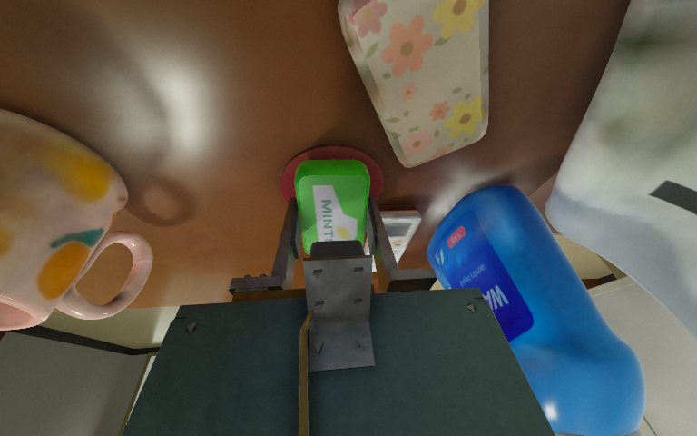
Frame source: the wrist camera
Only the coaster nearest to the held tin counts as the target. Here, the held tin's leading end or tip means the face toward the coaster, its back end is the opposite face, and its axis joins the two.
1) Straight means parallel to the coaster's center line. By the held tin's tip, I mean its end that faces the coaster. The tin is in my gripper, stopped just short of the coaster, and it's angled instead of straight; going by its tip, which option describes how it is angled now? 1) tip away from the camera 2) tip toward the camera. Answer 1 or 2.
1
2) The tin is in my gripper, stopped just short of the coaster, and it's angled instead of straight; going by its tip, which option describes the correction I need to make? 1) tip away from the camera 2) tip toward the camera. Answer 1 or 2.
2
